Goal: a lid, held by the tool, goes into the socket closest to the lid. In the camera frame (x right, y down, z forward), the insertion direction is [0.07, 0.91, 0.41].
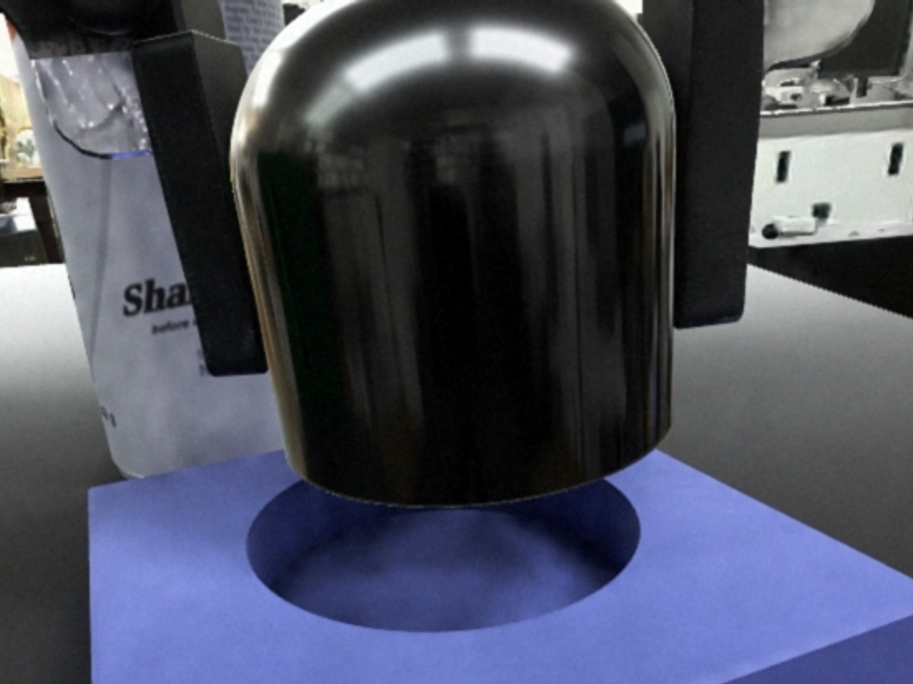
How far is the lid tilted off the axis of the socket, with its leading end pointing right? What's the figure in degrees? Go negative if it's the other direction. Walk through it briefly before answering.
Leading end at (473, 421)
50 mm back along its center line: (433, 9)
If it were straight, that would be at (459, 6)
The difference has a component of 25.9 px left
At about 8.86 px/mm, that's 25.9 / 8.86 = 2.9 mm
Its tail end leans asin(2.9 / 50) = 3° that way, so its leading end points right
Answer: 3

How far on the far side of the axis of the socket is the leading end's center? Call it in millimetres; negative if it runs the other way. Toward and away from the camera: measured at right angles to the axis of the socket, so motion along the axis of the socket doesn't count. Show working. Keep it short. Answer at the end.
Leading end at (473, 421), socket at (439, 517)
Gap along the axis ≈ 12.4 mm
Pushed straight in, it lands at (475, 501)
Its miss has a component of 14.8 px farther from the camera
Scale that way ≈ 3.12 px/mm
Offset = 14.8 / 3.12 = 4.7 mm
Answer: 4.7
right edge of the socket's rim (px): (635, 509)
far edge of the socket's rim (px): (440, 445)
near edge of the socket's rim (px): (439, 632)
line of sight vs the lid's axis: 70°
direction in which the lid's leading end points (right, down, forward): [0.13, 0.90, 0.41]
